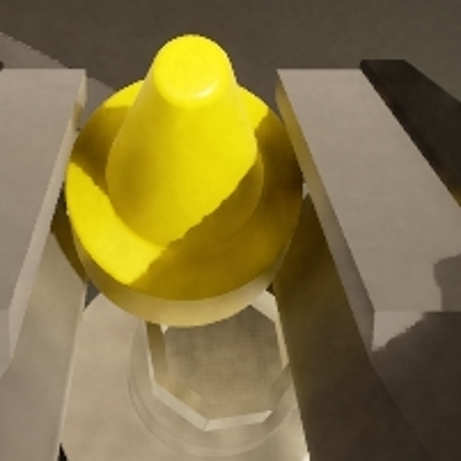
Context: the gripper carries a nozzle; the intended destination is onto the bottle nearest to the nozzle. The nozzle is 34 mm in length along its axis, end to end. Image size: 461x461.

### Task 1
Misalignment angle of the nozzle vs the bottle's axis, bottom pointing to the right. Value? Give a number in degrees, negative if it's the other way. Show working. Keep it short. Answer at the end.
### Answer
Bottom at (181, 223)
30 mm back along its center line: (190, 92)
If it were straight, that would be at (200, 105)
The difference has a component of 10.1 px to the left
At about 14.45 px/mm, that's 10.1 / 14.45 = 0.7 mm
Its tail end leans asin(0.7 / 30) = 1° that way, so its bottom points to the right
=> +1
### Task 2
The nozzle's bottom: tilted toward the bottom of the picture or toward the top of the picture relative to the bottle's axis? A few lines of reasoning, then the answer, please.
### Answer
Bottom at (181, 223)
30 mm back along its center line: (190, 92)
If it were straight, that would be at (200, 105)
The difference has a component of 13.7 px toward the top of the picture
At about 13.82 px/mm, that's 13.7 / 13.82 = 1.0 mm
Its tail end leans asin(1.0 / 30) = 2° that way, so its bottom points toward the bottom of the picture
=> Down
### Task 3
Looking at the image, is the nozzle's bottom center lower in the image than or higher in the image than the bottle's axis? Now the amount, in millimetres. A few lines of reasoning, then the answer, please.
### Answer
Bottom at (181, 223), bottle at (227, 338)
Gap along the axis ≈ 1.5 mm
Pushed straight on, it lands at (180, 227)
Its miss has a component of 110.2 px toward the top of the picture
Scale that way ≈ 10.55 px/mm
Offset = 110.2 / 10.55 = 10.4 mm
=> Higher, 10.4 mm
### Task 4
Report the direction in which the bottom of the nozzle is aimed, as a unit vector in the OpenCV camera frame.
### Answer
[0.00, 0.19, 0.98]
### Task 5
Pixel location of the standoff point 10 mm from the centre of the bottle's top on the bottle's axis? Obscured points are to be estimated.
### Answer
(236, 316)
